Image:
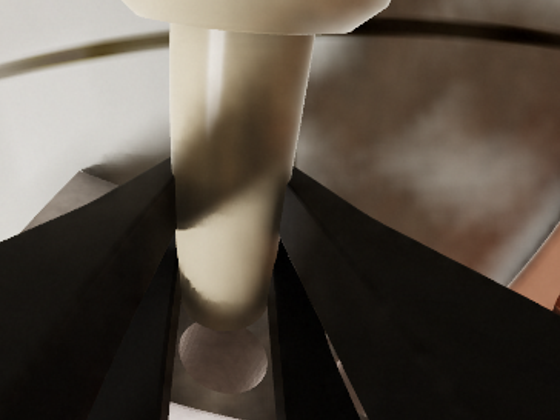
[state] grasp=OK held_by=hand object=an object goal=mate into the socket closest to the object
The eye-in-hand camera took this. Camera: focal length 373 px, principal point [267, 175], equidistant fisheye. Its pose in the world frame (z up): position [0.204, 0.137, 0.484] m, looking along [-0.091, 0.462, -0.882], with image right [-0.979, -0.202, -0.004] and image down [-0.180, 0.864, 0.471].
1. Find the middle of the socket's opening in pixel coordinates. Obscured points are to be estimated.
[224, 353]
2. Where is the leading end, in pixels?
[224, 300]
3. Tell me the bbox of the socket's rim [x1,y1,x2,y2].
[179, 318, 266, 393]
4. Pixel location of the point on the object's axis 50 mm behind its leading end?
[241, 37]
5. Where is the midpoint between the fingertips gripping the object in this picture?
[228, 185]
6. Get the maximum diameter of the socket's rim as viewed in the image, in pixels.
91 px
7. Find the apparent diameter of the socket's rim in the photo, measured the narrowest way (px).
71 px
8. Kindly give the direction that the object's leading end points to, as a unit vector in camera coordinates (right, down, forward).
[-0.11, 0.87, 0.49]
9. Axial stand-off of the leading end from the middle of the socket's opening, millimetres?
11.6 mm
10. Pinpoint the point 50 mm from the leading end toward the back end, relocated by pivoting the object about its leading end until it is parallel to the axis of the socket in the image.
[329, 57]
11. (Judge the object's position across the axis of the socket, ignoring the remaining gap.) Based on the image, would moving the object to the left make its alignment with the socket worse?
Yes
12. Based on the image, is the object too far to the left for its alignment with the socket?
Yes
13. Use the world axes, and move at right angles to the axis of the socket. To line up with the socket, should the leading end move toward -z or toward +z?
+z
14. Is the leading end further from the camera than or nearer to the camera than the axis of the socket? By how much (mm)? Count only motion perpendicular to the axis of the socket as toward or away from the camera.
further, 3.9 mm
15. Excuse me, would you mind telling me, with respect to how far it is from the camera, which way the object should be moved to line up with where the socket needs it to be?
Nearer the camera
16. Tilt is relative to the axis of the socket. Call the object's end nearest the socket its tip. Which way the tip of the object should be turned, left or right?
It should be turned to the left.
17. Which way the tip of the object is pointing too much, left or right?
It points too much to the right.
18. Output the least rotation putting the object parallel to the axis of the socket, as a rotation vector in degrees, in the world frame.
[1, 0, -14]
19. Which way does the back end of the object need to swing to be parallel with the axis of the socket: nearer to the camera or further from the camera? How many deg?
further, 5°
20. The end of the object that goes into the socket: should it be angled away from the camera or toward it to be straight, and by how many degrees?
Toward the camera, 5°
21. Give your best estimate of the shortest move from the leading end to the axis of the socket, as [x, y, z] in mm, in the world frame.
[-3.6, 0.5, 5.0]
